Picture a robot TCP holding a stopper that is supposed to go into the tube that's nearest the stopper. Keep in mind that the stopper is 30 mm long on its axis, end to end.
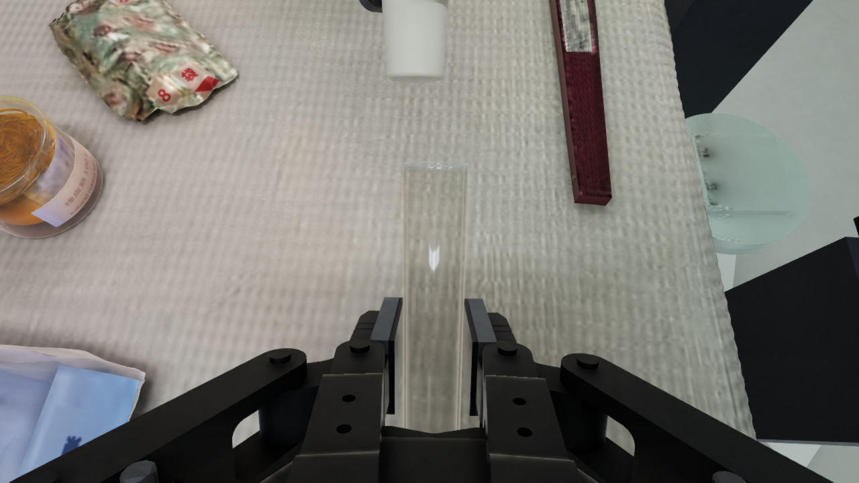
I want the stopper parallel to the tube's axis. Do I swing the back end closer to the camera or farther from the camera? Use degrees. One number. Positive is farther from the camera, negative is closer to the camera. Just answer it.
0
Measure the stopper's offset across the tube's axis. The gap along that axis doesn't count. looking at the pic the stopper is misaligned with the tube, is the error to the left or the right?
to the left
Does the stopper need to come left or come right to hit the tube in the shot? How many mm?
Right, 6 mm
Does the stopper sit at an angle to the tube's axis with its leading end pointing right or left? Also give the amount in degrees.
0°
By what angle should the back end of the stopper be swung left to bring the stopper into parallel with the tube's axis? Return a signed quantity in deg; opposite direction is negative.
0
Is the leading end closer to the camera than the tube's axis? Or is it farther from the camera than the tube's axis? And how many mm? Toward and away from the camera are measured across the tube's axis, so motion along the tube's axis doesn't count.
Hard to tell from this view: probably between 8 mm closer and 11 mm farther. A closer look or another angle would help.
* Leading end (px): (415, 79)
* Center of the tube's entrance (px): (435, 163)
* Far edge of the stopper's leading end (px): (415, 83)
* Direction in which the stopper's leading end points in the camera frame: [-0.01, 0.97, 0.23]
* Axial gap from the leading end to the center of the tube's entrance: 24 mm
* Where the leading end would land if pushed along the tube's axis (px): (414, 163)
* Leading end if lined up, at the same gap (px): (437, 81)
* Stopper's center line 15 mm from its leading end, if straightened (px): (415, 23)
